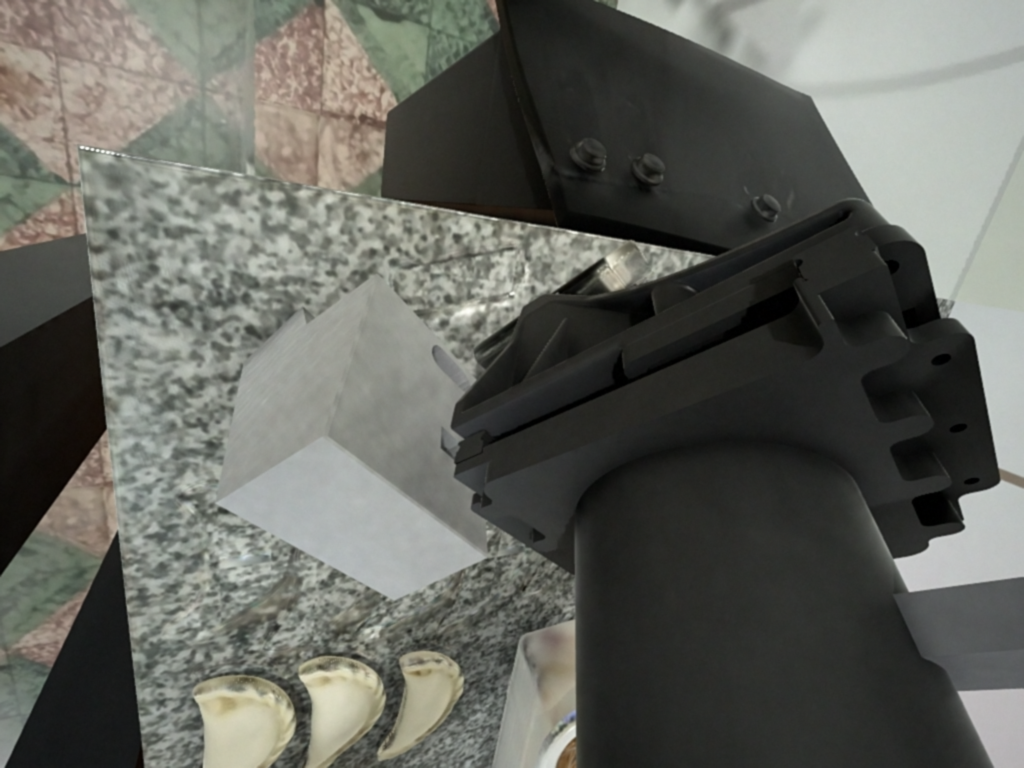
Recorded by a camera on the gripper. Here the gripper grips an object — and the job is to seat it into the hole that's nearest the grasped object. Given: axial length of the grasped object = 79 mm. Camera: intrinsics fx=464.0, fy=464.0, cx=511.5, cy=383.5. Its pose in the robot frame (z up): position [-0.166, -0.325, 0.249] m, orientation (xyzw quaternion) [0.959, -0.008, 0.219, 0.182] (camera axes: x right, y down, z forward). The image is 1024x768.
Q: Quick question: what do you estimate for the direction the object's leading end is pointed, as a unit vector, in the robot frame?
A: [-0.59, -0.65, -0.48]
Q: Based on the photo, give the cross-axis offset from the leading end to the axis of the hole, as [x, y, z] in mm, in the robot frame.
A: [-7.0, 6.8, 1.7]
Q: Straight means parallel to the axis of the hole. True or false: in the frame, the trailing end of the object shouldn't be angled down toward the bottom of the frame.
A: False
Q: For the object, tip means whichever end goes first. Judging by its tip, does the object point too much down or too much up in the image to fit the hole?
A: down
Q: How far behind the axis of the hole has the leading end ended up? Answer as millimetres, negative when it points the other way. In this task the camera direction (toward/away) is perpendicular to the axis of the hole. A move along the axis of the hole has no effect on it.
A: +6.5
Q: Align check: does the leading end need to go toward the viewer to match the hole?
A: yes
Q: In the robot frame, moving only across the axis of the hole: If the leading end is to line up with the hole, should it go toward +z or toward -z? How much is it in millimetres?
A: 1.7 mm +z
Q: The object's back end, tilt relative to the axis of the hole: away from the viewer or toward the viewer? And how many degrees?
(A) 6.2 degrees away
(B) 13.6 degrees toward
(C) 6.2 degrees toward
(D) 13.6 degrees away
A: C
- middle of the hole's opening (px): (452, 369)
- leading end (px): (489, 367)
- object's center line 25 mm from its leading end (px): (534, 337)
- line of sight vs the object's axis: 66.3 degrees
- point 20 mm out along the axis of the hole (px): (489, 347)
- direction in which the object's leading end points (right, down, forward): [-0.78, 0.49, 0.38]
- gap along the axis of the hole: 13.1 mm
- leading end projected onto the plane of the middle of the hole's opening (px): (465, 381)
